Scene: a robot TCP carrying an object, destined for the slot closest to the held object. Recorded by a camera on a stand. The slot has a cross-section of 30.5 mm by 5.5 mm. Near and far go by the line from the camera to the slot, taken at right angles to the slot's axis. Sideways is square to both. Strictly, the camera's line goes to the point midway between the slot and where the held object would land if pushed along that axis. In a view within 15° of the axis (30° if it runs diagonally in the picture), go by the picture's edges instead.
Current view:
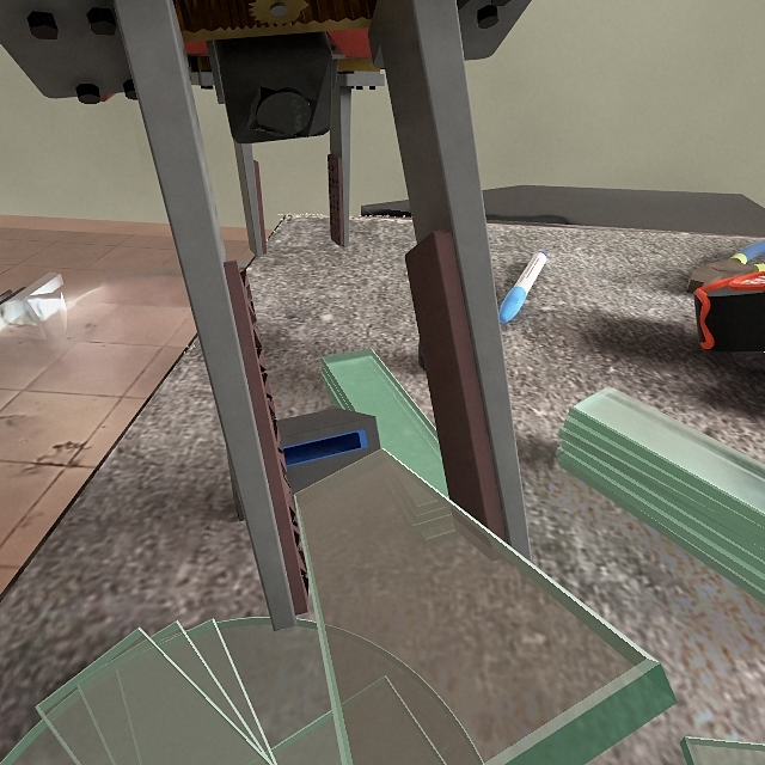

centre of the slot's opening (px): (316, 449)
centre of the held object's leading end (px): (342, 477)
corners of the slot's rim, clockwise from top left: (268, 452), (358, 431), (361, 447), (271, 468)
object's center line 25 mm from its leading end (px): (354, 497)
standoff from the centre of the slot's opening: 2.11 cm
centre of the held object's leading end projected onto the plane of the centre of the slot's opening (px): (323, 465)

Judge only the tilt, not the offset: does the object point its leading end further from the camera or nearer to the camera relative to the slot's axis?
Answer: further

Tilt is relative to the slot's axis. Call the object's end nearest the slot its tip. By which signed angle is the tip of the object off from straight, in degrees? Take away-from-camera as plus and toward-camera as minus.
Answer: +7°

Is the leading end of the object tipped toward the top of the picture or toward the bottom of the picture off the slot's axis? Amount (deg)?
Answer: 6° up

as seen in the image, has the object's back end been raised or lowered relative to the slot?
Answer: it's been lowered.

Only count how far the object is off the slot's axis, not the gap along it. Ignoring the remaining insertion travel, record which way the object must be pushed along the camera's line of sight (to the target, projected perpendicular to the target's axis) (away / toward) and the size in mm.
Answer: Toward, 5.0 mm

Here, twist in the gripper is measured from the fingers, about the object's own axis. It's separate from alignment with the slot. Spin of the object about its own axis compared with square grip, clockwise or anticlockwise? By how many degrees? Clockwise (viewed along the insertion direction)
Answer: 15° anticlockwise

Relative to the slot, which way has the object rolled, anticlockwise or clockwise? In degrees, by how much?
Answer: 16° anticlockwise

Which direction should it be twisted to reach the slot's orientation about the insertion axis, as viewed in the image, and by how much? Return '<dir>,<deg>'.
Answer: clockwise,16

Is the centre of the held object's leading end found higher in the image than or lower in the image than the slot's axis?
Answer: lower

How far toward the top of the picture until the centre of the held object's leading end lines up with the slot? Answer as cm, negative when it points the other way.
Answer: 0.33
